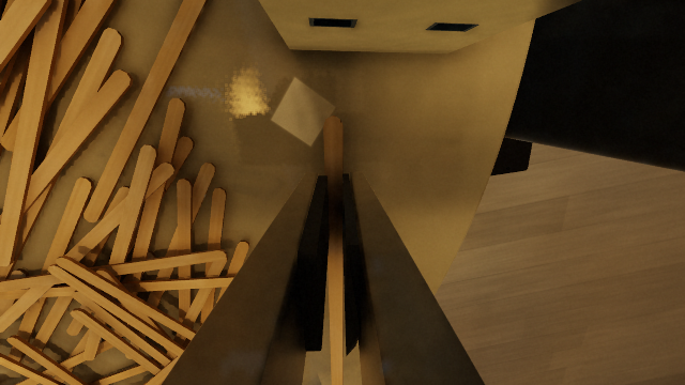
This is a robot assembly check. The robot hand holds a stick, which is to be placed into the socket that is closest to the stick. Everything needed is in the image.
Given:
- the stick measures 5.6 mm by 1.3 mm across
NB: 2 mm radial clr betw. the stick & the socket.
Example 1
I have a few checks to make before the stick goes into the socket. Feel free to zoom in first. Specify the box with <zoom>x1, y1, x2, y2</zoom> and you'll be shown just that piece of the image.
<zoom>240, 0, 520, 280</zoom>
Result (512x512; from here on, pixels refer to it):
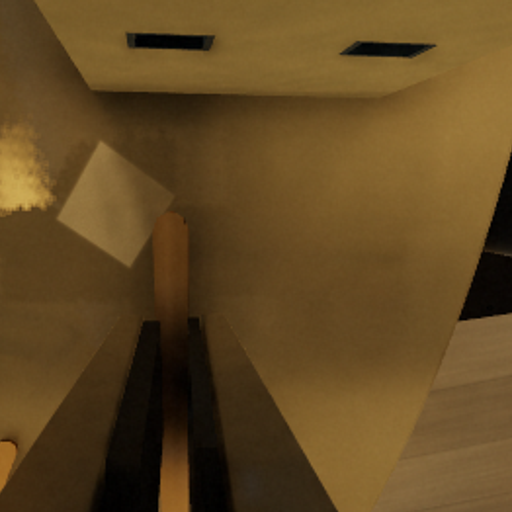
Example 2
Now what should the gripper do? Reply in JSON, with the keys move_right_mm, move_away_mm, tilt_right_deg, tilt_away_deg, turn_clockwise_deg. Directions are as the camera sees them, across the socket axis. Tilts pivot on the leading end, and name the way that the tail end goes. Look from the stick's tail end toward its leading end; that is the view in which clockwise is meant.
{"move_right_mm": 0.1, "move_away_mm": -0.4, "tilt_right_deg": -1, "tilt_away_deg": 0, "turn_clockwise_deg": 15}
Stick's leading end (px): (170, 211)
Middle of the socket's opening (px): (170, 42)
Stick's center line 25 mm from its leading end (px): (172, 358)
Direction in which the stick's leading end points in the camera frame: [0.00, -0.93, -0.38]
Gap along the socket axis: 21.9 mm
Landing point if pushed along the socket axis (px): (169, 42)
